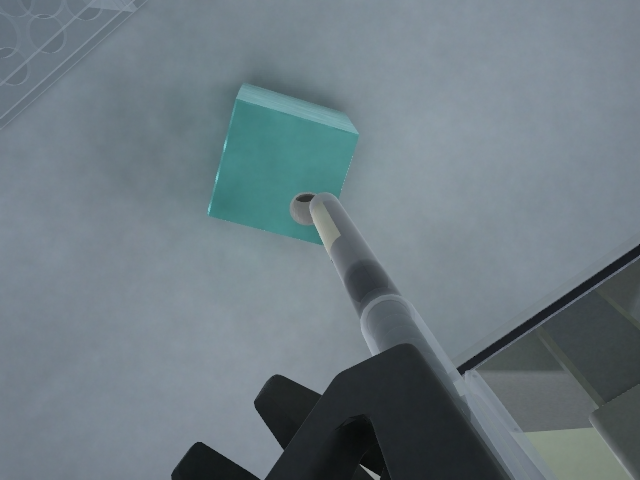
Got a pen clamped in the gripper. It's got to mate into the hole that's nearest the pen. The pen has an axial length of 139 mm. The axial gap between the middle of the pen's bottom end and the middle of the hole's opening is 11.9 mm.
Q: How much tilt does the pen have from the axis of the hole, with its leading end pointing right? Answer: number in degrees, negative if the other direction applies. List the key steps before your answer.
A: Leading end at (323,204)
50 mm back along its center line: (355,261)
If it were straight, that would be at (338,269)
The difference has a component of 17.7 px right
At about 4.18 px/mm, that's 17.7 / 4.18 = 4.2 mm
Its tail end leans asin(4.2 / 50) = 5° that way, so its leading end points left
So: -5
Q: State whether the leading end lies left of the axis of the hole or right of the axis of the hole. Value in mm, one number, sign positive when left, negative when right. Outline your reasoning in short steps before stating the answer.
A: Leading end at (323,204), hole at (307,208)
Gap along the axis ≈ 11.9 mm
Pushed straight in, it lands at (320,193)
Its miss has a component of 15.5 px right
Scale that way ≈ 2.95 px/mm
Offset = 15.5 / 2.95 = 5.3 mm
So: -5.3
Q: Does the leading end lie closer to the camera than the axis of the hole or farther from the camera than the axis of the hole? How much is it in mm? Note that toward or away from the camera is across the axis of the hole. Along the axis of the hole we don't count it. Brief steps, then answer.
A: Leading end at (323,204), hole at (307,208)
Gap along the axis ≈ 11.9 mm
Pushed straight in, it lands at (320,193)
Its miss has a component of 11.9 px closer to the camera
Scale that way ≈ 2.81 px/mm
Offset = 11.9 / 2.81 = 4.2 mm
So: closer, 4.2 mm
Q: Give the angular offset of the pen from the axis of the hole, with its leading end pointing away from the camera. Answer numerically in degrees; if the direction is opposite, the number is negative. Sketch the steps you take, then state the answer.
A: If it were straight, the pen would be seen about 19° from end-on
It's seen about 18° from end-on
Its tail end leans 19 - 18 = 1° closer to the camera, so its leading end points farther from the camera
So: 1
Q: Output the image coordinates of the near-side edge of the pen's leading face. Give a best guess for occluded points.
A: (320,191)
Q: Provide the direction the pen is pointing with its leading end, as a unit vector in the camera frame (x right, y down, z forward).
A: [-0.15, -0.33, 0.93]
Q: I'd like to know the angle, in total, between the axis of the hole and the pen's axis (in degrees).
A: 5°
